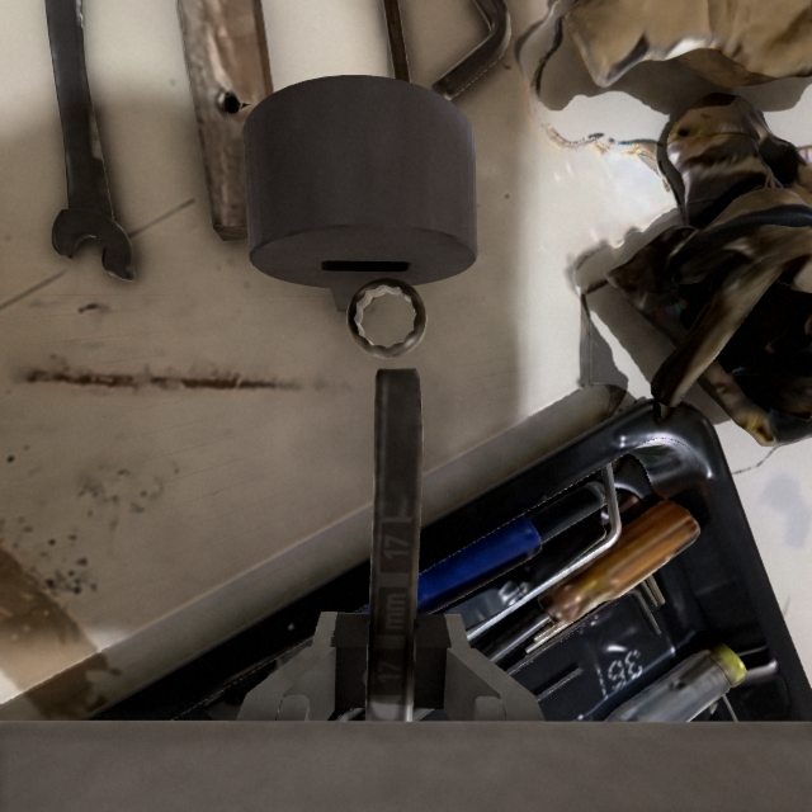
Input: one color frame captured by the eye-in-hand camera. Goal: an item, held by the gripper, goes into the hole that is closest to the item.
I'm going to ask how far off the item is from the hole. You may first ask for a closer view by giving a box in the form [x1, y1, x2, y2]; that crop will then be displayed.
[190, 210, 580, 600]
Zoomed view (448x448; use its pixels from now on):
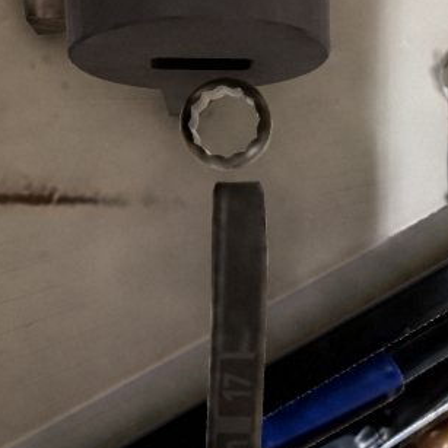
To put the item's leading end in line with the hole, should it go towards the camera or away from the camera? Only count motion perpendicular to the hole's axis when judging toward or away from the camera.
towards
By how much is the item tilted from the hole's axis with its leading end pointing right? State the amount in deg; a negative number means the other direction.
4
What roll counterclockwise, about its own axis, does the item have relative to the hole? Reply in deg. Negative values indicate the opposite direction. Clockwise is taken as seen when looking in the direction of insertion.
16
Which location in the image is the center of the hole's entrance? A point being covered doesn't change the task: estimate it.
(202, 64)
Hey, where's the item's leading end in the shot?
(227, 79)
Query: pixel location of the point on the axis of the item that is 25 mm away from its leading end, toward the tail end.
(225, 182)
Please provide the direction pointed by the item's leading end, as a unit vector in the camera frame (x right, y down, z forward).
[0.03, -1.00, -0.05]
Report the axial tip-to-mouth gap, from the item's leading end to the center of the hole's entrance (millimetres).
2.5
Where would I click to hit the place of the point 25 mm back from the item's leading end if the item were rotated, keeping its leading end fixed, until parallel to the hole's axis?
(231, 182)
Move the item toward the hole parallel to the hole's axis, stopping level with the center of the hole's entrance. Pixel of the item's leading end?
(227, 68)
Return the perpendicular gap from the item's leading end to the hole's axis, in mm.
7.2
